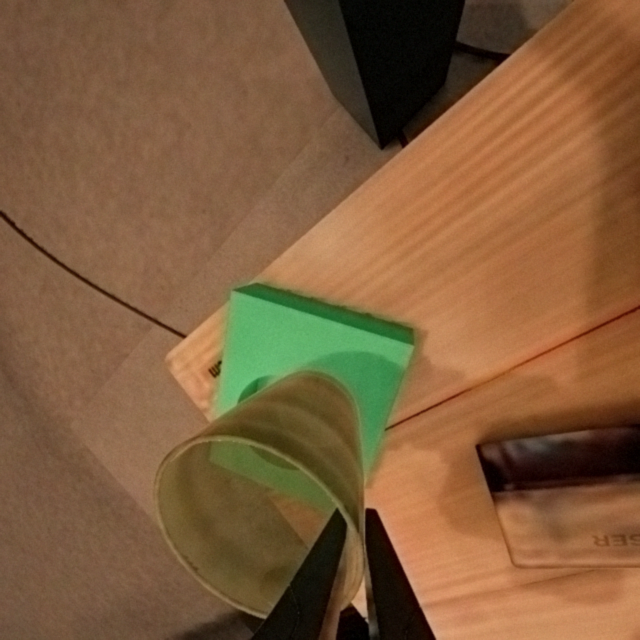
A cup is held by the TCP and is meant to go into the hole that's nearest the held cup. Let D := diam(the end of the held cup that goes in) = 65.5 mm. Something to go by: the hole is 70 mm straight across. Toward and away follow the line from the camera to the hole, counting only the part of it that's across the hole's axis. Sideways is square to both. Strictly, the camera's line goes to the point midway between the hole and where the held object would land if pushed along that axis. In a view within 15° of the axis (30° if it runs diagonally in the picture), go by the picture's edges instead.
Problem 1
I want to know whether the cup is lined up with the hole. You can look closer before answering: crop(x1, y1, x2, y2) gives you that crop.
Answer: crop(220, 250, 560, 590)
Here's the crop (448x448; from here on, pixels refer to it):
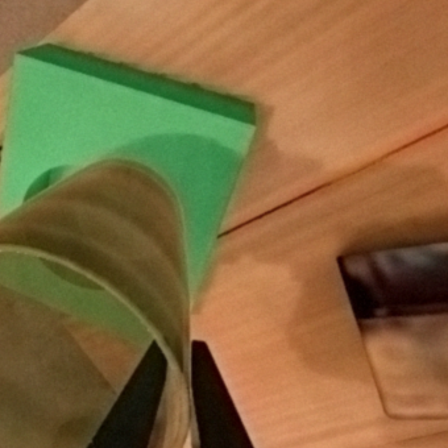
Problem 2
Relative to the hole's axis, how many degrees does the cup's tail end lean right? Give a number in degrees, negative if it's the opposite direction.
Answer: 0
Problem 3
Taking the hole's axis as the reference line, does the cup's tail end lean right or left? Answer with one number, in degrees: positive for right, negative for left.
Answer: 0
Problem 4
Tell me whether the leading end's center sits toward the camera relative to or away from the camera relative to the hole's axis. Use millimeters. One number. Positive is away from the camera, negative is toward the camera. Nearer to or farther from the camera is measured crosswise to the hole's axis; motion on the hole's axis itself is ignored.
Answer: -26.0
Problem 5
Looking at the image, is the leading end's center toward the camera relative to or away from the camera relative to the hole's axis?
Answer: Toward
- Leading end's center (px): [125, 210]
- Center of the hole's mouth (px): [84, 229]
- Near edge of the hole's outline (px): [115, 177]
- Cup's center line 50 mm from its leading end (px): [83, 289]
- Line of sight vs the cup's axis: 36°
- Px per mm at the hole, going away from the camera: 1.6
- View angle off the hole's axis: 41°
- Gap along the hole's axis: 4.7 mm
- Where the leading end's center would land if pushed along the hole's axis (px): [128, 204]
